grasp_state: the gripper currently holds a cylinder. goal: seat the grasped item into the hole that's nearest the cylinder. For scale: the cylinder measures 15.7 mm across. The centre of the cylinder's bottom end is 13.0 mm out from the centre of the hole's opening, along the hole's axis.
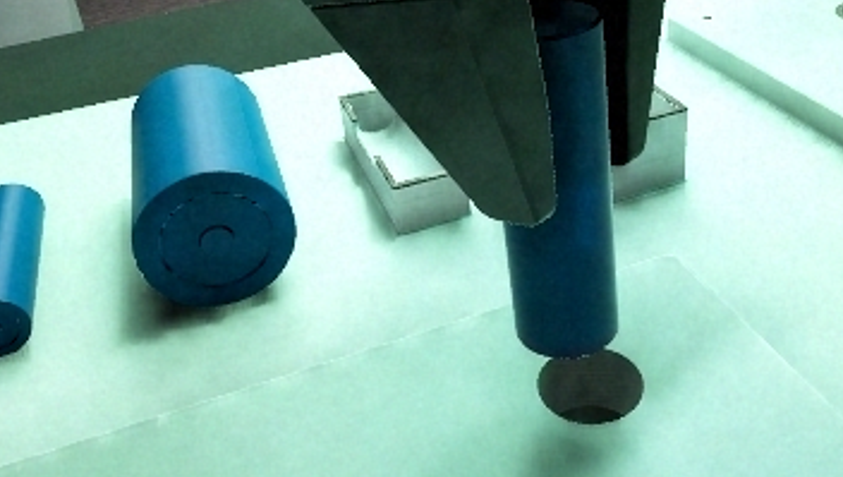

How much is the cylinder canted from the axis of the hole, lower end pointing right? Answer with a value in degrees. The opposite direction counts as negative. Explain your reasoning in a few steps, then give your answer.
Lower end at (567, 326)
30 mm back along its center line: (551, 150)
If it were straight, that would be at (561, 156)
The difference has a component of 9.7 px left
At about 7.36 px/mm, that's 9.7 / 7.36 = 1.3 mm
Its tail end leans asin(1.3 / 30) = 2° that way, so its lower end points right
Answer: 2
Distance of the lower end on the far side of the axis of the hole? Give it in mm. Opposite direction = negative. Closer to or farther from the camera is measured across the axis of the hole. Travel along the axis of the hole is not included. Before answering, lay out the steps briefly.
Lower end at (567, 326), hole at (590, 383)
Gap along the axis ≈ 13.0 mm
Pushed straight in, it lands at (569, 389)
Its miss has a component of 6.8 px to the near side
Scale that way ≈ 4.6 px/mm
Offset = 6.8 / 4.6 = 1.5 mm
Answer: -1.5
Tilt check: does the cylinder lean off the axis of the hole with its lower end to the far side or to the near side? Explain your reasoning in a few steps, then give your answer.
If it were straight, the cylinder would be seen about 49° from end-on
It's seen about 52° from end-on
Its tail end leans 52 - 49 = 3° to the far side, so its lower end points to the near side
Answer: near side
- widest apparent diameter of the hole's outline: 106 px
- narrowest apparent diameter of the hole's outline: 76 px
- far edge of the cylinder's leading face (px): (567, 295)
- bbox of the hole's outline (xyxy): [537, 346, 643, 423]
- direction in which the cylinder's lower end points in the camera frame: [0.11, 0.90, 0.43]
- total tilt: 4°
